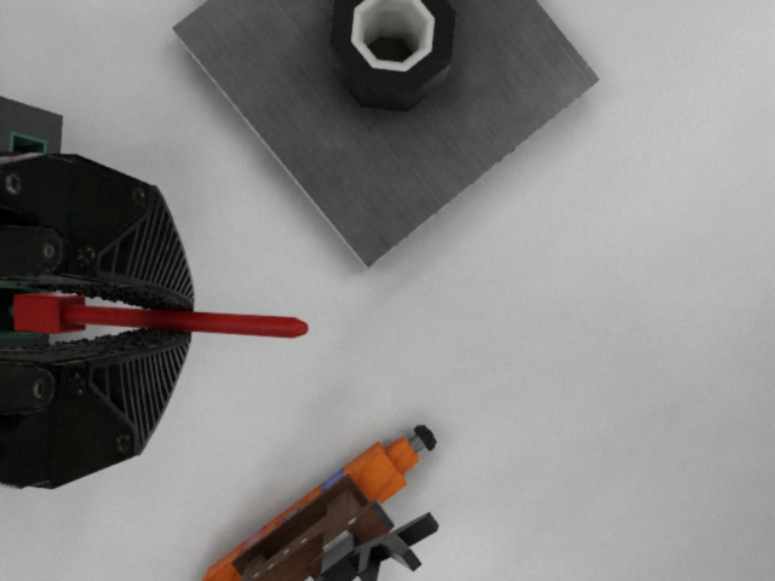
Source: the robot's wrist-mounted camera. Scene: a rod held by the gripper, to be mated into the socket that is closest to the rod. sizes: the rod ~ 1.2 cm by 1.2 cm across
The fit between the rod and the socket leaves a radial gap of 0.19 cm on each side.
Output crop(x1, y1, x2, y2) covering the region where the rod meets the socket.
crop(0, 220, 150, 370)
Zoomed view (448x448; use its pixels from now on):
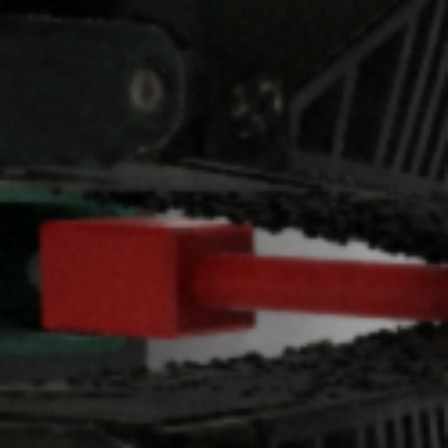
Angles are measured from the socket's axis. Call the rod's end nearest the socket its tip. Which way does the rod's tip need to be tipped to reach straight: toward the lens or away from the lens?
Away from the lens, by 5°.
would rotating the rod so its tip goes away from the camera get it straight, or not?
yes
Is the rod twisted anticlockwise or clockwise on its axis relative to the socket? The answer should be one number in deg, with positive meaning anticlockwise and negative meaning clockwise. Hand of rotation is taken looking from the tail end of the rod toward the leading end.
+5
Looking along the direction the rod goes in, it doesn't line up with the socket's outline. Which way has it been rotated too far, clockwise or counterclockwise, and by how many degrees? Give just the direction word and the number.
counterclockwise 5
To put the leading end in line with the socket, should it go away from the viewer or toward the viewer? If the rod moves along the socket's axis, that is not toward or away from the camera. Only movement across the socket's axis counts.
away
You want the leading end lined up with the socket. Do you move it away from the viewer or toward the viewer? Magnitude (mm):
5 mm away
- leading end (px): (40, 269)
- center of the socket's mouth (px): (54, 271)
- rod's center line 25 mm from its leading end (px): (202, 279)
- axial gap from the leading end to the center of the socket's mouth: 5 mm
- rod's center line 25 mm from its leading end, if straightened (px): (183, 279)
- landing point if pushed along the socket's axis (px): (15, 267)
